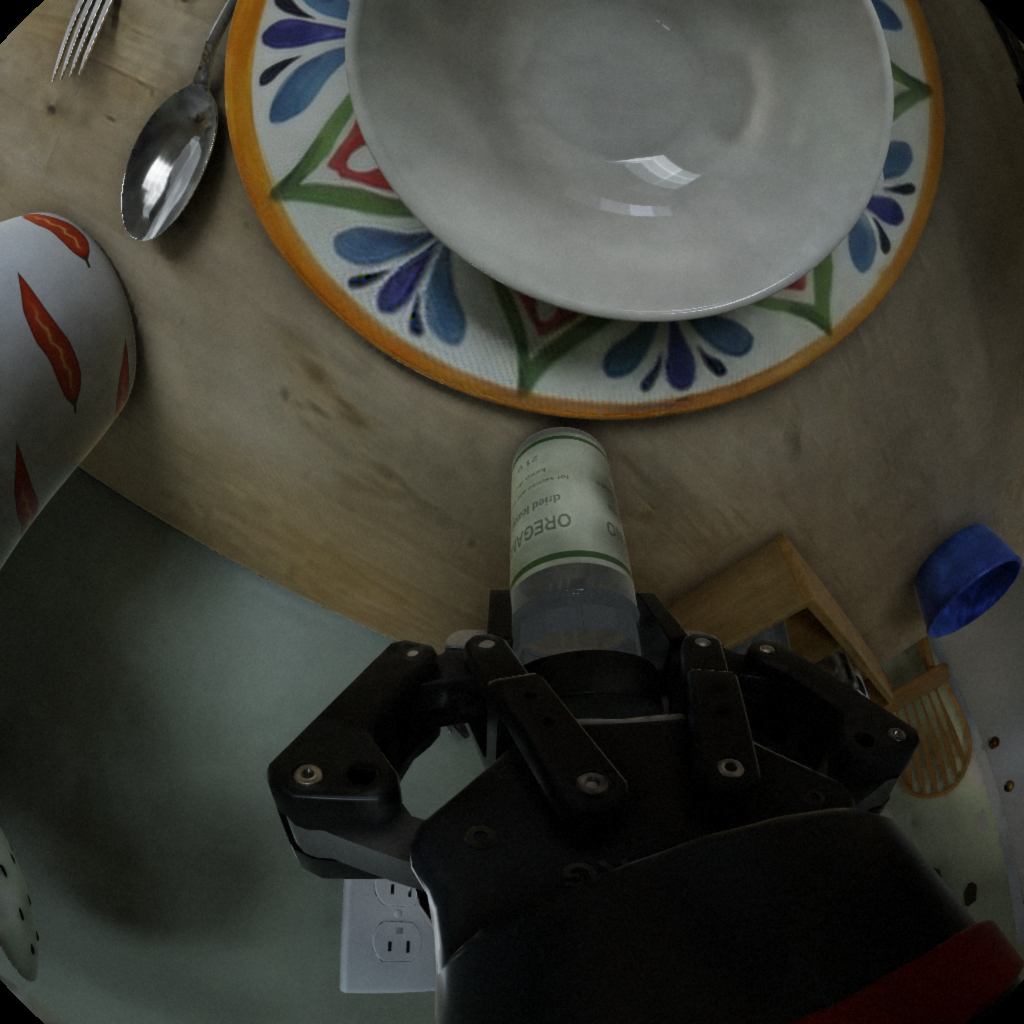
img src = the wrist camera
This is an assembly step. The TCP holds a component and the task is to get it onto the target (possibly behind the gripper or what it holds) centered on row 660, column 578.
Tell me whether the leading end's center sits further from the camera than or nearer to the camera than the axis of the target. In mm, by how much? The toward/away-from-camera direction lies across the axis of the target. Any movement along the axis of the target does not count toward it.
nearer, 3.0 mm

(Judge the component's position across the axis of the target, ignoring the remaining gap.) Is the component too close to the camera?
Yes.

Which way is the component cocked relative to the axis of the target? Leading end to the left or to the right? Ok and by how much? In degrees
left, 0.1 deg
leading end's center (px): x=580, y=687
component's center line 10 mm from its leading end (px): x=583, y=715
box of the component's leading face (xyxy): [502, 649, 658, 716]
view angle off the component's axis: 65.2 deg
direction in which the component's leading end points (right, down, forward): [-0.01, -0.69, 0.72]
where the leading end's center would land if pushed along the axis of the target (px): x=578, y=656
